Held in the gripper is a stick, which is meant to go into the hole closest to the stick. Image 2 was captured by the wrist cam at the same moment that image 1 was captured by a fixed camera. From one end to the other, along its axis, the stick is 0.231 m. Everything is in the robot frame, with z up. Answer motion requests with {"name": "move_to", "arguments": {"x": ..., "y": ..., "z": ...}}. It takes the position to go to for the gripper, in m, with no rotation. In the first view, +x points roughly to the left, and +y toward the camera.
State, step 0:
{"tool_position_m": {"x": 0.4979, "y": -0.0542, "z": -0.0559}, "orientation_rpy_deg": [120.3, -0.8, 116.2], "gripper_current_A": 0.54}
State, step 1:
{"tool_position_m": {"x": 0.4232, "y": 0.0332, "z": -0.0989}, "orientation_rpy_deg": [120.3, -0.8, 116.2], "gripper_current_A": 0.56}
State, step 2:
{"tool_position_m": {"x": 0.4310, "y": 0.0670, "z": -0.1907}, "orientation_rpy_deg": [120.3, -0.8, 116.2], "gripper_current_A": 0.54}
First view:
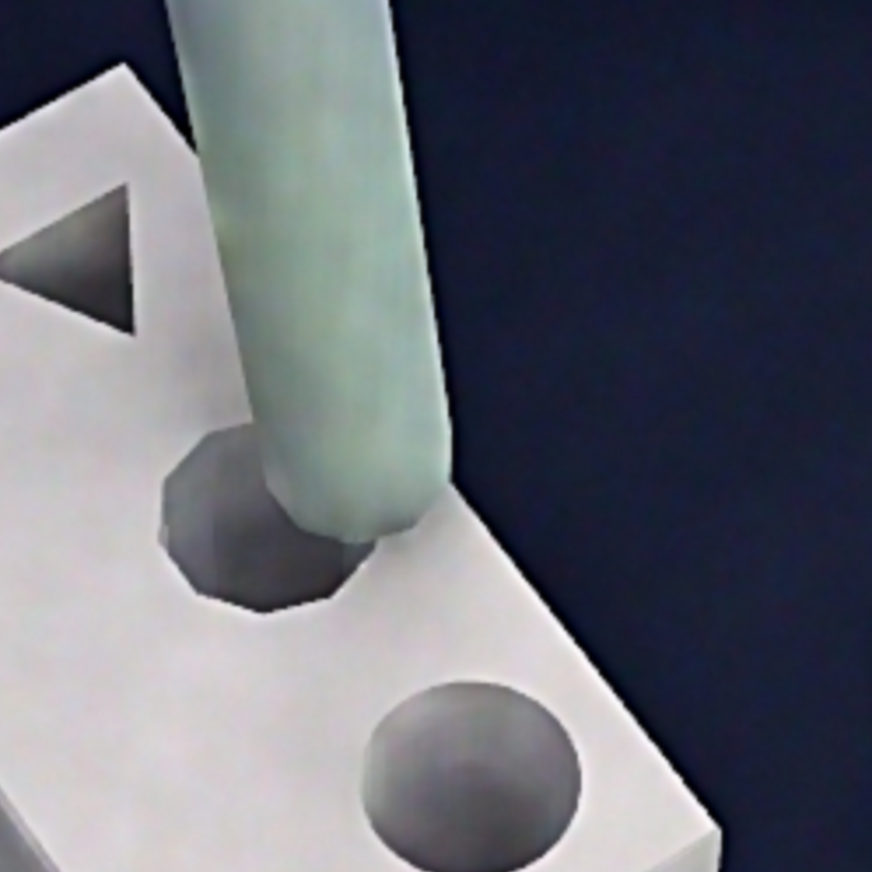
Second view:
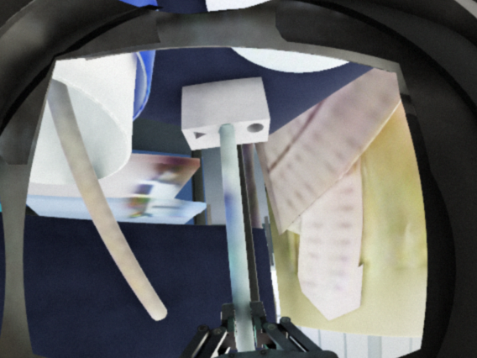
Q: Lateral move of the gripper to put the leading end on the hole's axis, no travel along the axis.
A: {"name": "move_to", "arguments": {"x": 0.4373, "y": 0.0699, "z": -0.1907}}
